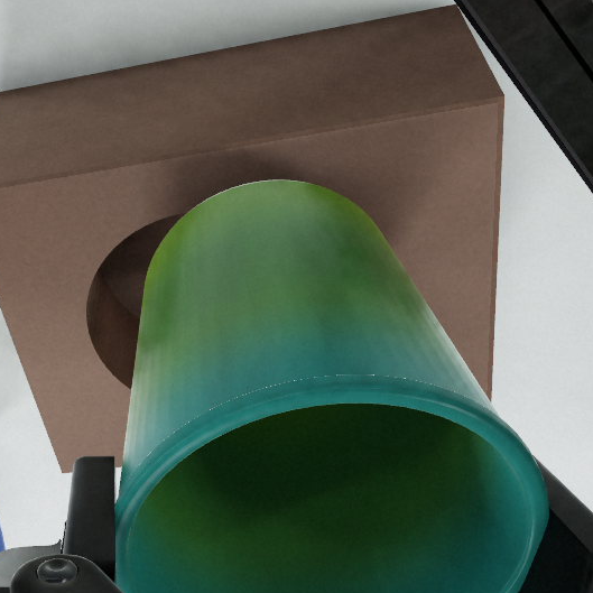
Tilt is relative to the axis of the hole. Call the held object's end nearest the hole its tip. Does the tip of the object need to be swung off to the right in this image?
Yes.
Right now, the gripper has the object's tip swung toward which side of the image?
Left
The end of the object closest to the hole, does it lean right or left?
It leans left.
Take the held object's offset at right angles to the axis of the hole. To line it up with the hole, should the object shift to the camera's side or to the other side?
the other side
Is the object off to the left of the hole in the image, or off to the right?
It's off to the right.
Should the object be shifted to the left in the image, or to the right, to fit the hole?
It should be shifted to the left.
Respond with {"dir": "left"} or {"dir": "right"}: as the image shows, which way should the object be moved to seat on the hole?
{"dir": "left"}
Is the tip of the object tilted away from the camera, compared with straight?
Yes
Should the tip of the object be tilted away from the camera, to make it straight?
No
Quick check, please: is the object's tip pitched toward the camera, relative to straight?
No
